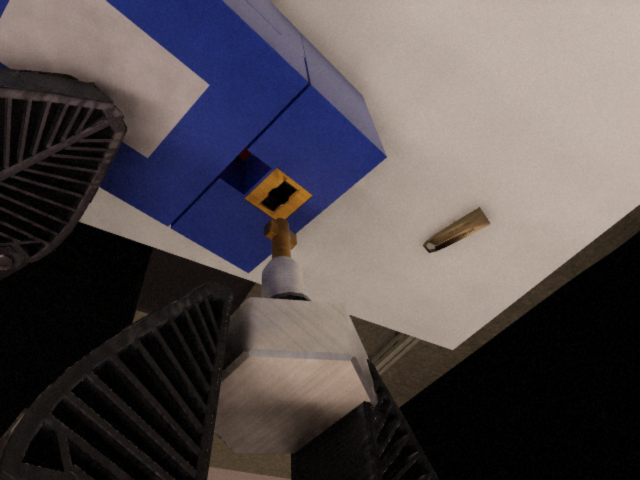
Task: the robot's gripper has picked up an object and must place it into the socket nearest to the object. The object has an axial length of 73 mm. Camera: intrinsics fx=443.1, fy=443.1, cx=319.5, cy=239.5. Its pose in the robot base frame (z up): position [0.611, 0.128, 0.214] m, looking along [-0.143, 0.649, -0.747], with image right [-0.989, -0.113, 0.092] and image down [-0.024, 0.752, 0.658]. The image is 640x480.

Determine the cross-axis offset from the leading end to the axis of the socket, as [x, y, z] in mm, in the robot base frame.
[0.1, -0.5, 0.0]
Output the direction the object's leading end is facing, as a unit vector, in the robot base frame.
[0.00, 0.09, -1.00]
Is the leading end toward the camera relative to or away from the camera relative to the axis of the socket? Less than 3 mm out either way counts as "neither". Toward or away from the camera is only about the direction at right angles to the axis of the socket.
neither
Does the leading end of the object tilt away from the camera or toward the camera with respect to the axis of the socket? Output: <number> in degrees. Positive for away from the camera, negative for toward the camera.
5
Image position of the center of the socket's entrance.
(278, 197)
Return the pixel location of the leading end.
(279, 220)
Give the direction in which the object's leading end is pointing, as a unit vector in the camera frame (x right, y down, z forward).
[-0.10, -0.59, 0.80]
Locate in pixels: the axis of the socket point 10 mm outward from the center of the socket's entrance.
(279, 214)
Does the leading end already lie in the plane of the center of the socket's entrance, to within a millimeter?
No
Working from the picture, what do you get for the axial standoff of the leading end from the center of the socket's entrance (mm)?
13.2
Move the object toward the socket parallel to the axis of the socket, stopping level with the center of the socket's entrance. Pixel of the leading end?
(278, 198)
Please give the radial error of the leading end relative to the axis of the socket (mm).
0.5
